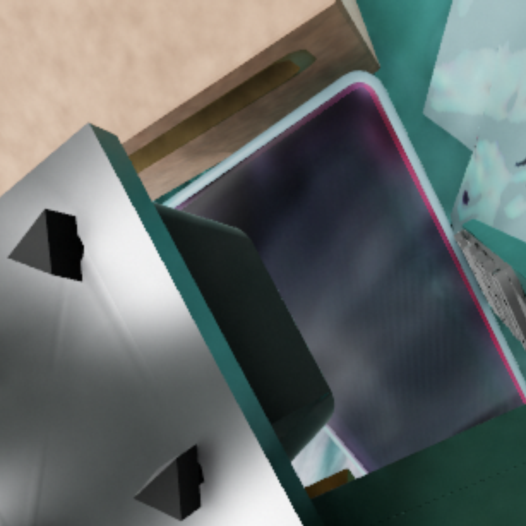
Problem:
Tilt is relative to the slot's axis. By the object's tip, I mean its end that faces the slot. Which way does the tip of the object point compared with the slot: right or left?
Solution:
Left
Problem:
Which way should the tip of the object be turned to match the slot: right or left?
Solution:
Right
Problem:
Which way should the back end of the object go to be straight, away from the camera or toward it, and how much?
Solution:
Toward the camera, 4 degrees.
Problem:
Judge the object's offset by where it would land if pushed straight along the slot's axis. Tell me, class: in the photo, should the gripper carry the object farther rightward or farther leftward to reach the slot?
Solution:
It should carry it farther leftward.
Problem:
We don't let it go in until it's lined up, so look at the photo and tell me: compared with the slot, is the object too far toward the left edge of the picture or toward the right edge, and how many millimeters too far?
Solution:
Toward the right edge, 18 mm
